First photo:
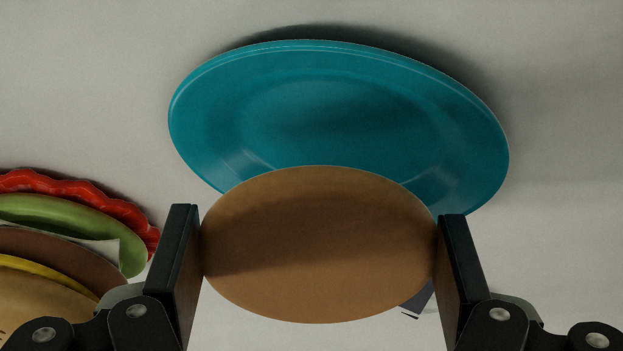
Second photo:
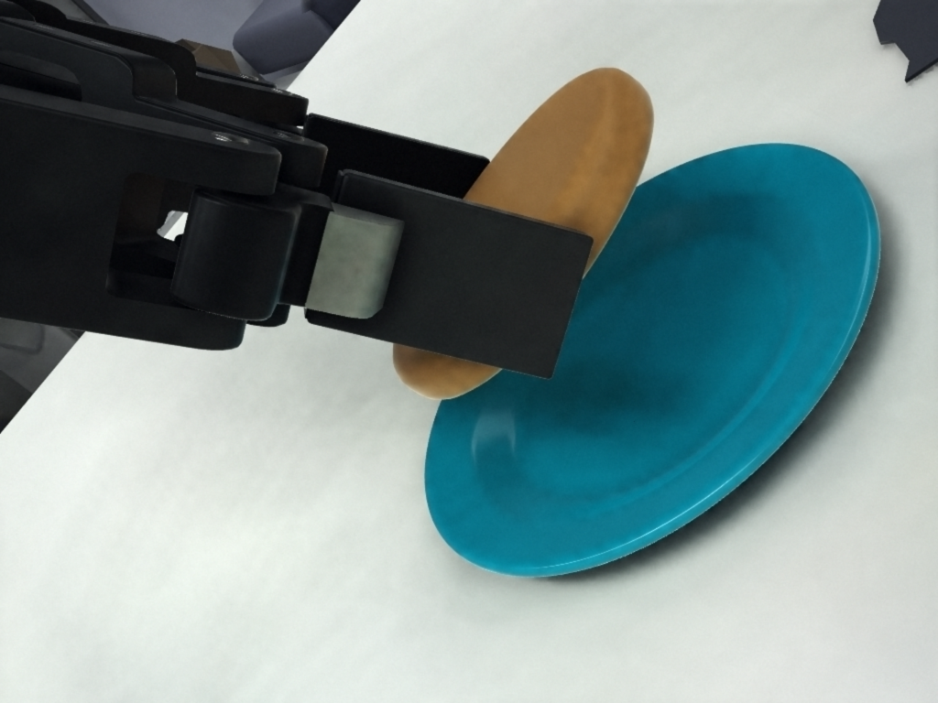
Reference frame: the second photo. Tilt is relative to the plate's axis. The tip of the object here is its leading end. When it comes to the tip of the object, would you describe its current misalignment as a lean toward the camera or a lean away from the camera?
Toward
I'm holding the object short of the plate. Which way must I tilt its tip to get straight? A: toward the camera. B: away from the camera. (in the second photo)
B
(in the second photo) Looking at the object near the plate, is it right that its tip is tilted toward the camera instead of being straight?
Yes
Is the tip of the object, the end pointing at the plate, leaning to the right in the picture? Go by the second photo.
Yes
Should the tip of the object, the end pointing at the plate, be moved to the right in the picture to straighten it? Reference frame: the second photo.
No
